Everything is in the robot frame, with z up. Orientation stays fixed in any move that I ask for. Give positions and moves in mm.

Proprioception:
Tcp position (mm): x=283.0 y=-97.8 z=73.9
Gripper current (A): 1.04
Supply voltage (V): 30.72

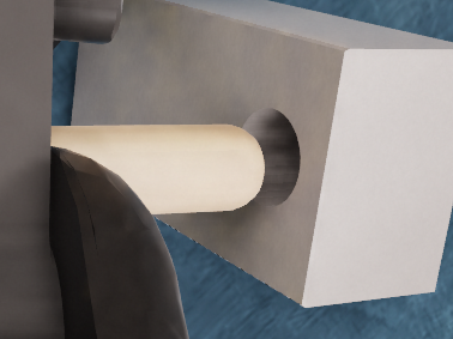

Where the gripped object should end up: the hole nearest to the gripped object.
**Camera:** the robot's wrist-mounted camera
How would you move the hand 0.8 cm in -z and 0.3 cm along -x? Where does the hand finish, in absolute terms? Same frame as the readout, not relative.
x=280.0 y=-97.8 z=65.9
